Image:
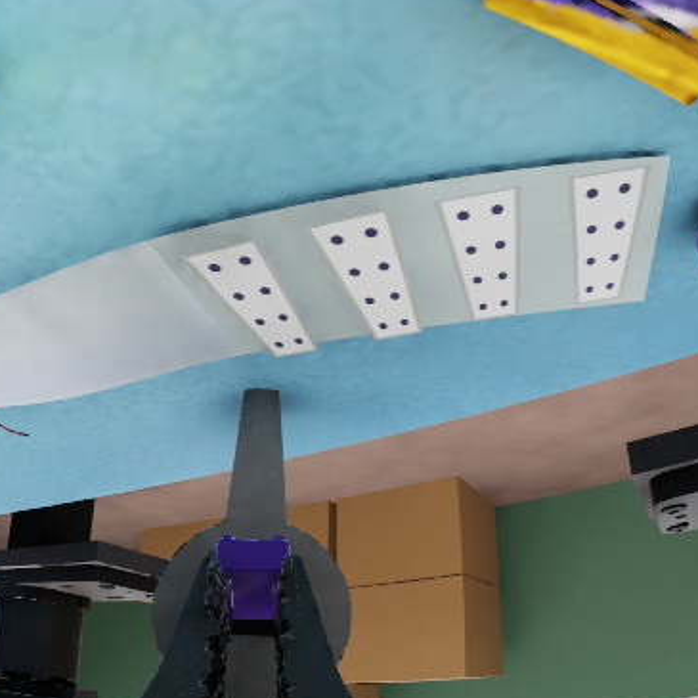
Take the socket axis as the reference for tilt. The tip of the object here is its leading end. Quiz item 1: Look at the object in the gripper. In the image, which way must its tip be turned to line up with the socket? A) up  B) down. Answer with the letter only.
A
